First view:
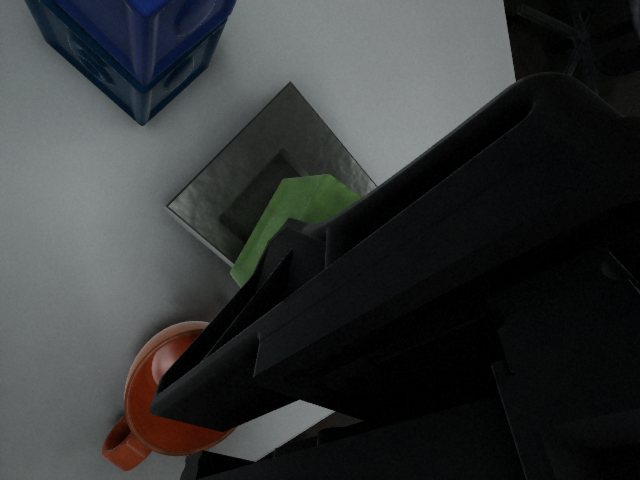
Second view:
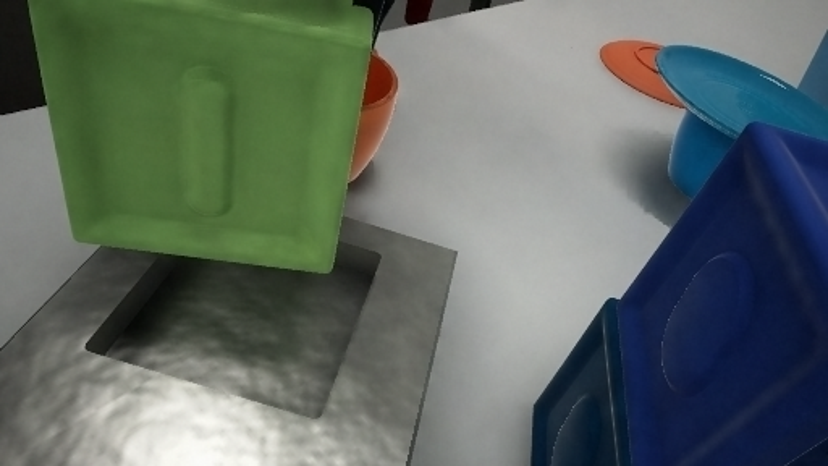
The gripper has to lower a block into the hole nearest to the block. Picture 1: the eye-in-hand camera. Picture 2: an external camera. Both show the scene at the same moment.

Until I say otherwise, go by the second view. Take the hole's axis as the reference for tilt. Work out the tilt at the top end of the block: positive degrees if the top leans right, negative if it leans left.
+2°

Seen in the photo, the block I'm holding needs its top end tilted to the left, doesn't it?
Yes

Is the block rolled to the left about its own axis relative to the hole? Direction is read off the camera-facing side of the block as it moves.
no

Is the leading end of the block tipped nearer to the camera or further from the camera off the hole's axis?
nearer

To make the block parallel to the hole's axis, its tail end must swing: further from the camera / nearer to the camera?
nearer

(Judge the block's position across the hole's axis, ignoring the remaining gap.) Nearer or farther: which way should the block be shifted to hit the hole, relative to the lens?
Nearer

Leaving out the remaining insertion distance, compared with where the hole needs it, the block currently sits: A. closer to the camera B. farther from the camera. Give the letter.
B
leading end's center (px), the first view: (300, 249)
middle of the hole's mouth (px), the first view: (286, 215)
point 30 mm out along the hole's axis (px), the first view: (310, 213)
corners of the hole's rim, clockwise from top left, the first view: (283, 146), (345, 213), (289, 284), (216, 218)
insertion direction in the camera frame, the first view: [-0.47, -0.03, 0.88]
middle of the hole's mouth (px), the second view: (253, 294)
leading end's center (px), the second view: (233, 194)
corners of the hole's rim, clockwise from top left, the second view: (206, 199), (382, 254), (318, 423), (81, 348)
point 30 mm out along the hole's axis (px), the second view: (255, 209)
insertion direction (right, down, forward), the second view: [-0.21, 0.71, 0.67]
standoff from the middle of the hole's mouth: 19.1 mm
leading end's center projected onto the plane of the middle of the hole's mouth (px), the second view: (234, 246)
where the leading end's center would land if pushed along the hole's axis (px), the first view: (286, 247)
